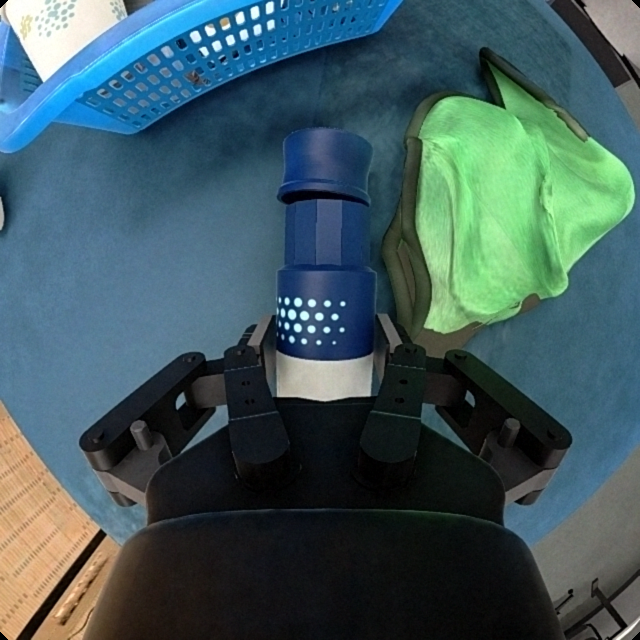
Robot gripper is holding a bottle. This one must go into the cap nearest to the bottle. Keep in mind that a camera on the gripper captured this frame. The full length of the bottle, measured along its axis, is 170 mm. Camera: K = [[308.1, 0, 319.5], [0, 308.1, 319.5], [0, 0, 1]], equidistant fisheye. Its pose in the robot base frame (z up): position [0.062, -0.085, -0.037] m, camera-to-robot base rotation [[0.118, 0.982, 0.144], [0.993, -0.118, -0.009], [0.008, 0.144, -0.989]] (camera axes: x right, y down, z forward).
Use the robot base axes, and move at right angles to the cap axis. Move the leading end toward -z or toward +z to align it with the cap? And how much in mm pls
Hard to tell from this view: probably between 9.0 mm -z and 1.0 mm +z. A closer look or another angle would help.
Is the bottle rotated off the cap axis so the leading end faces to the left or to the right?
Left
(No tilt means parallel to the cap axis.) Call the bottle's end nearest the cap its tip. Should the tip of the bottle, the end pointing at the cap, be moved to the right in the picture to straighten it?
Yes
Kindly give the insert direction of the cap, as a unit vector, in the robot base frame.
[-0.98, 0.21, 0.00]
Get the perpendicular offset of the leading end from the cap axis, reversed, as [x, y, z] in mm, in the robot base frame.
[-0.6, -2.6, -5.3]
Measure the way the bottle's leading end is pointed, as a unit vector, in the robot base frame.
[-0.99, 0.14, 0.01]
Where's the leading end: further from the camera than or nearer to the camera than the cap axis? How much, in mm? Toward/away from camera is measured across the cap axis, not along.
Unclear from this view: probably between 8.0 mm nearer and 2.0 mm further. A closer look or another angle would help.
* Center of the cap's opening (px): (323, 202)
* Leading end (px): (327, 208)
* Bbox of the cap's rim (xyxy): [280, 191, 365, 212]
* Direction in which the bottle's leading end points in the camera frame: [0.02, -0.99, -0.15]
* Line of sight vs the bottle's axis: 77.9 degrees
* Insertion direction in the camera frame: [0.10, -0.98, -0.14]
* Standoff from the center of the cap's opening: 4.1 mm
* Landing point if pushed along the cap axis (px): (328, 200)
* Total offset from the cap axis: 5.9 mm
